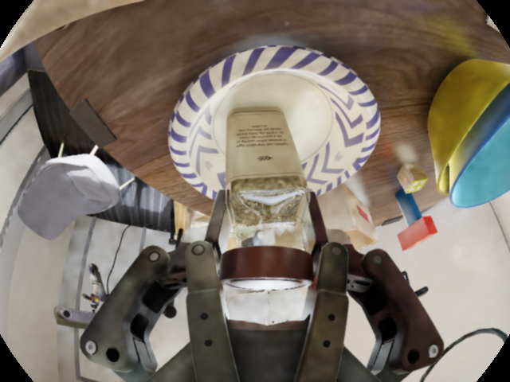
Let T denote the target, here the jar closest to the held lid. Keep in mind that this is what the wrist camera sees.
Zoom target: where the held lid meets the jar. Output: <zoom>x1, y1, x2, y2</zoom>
<zoom>190, 190, 350, 350</zoom>
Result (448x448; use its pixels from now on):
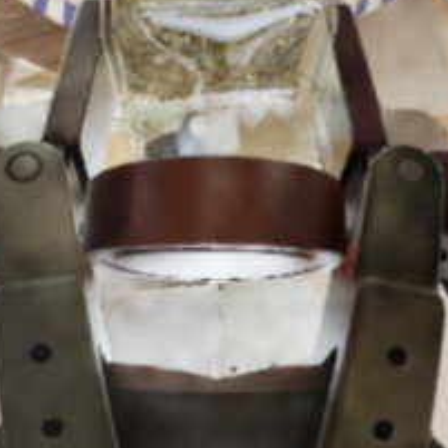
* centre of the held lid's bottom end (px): [214, 196]
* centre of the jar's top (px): [233, 182]
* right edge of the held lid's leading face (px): [343, 192]
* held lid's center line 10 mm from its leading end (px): [213, 254]
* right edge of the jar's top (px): [334, 167]
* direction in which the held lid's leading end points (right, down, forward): [0.04, -0.82, 0.57]
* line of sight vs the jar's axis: 74.1 degrees
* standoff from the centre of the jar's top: 3.7 mm
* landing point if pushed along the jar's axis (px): [212, 175]

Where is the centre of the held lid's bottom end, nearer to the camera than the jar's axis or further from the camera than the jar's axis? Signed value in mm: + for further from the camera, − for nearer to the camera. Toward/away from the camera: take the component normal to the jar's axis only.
-6.2

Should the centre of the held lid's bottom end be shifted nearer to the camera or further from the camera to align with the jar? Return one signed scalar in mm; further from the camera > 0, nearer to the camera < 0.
6.2

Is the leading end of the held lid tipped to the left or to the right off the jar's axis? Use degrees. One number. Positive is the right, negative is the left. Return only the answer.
7.1

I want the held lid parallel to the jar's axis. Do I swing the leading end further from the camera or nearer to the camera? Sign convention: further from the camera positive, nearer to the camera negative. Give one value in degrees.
-0.8

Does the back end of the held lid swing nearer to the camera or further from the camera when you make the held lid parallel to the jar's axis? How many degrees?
0.8 degrees further
